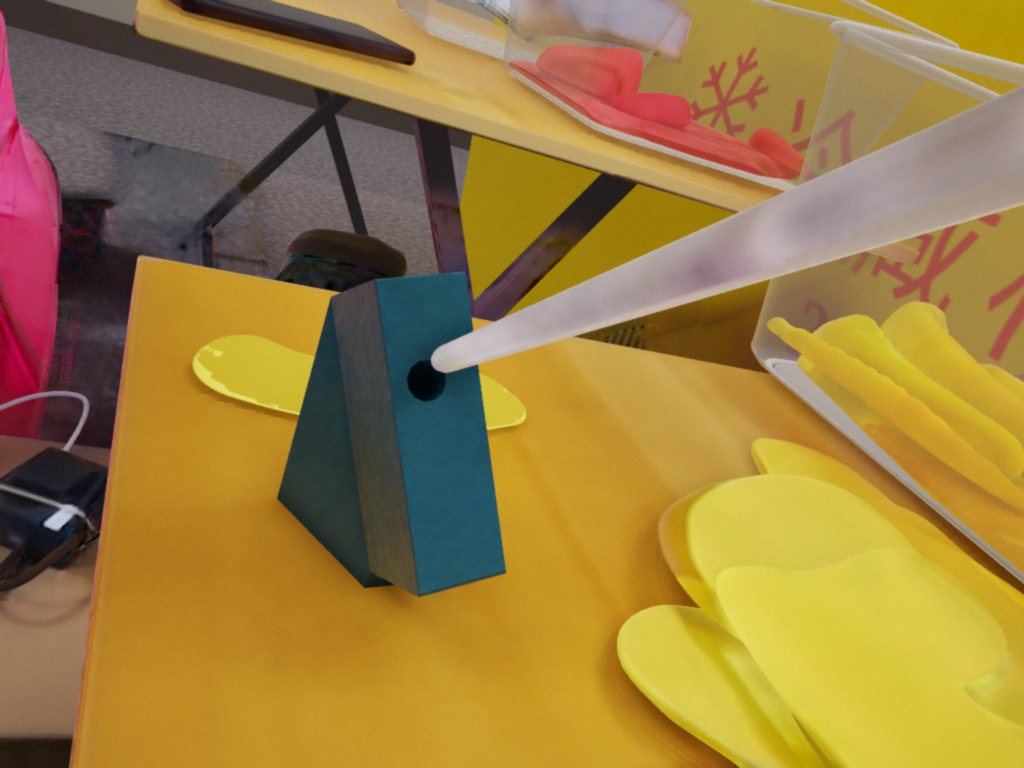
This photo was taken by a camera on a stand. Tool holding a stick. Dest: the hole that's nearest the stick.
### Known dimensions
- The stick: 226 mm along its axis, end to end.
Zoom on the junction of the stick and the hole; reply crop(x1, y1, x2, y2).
crop(370, 290, 500, 420)
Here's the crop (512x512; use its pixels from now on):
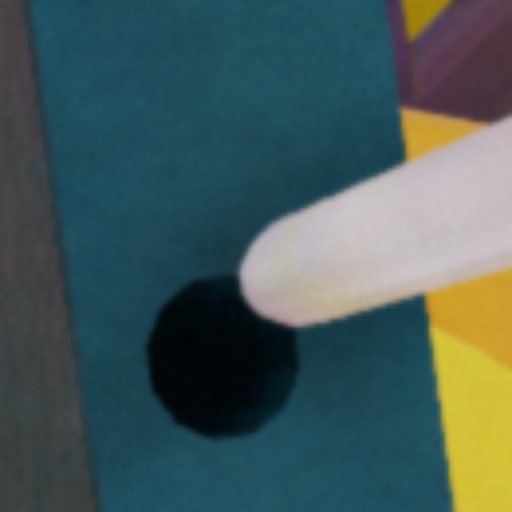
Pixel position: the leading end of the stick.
[273, 281]
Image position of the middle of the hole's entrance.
[223, 357]
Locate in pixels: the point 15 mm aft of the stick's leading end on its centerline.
[397, 235]
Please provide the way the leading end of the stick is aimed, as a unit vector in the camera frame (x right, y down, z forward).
[-0.42, 0.10, 0.90]
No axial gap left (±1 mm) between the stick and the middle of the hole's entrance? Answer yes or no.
Yes
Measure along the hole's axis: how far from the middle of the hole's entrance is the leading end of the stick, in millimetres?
0.5 mm
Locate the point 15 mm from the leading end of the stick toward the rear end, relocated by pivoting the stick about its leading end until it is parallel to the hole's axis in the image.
[414, 264]
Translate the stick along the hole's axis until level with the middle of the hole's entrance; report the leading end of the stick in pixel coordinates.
[269, 282]
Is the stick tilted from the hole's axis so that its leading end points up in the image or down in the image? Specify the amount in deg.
Down, 4.9 degrees
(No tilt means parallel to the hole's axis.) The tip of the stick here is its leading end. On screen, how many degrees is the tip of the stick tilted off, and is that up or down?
4.9°, down
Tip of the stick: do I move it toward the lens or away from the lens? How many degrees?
Toward the lens, 2.4°
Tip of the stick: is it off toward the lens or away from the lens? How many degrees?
Away from the lens, 2.4°
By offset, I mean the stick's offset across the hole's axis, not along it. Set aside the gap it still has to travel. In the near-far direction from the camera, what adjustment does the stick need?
Move it nearer the camera.
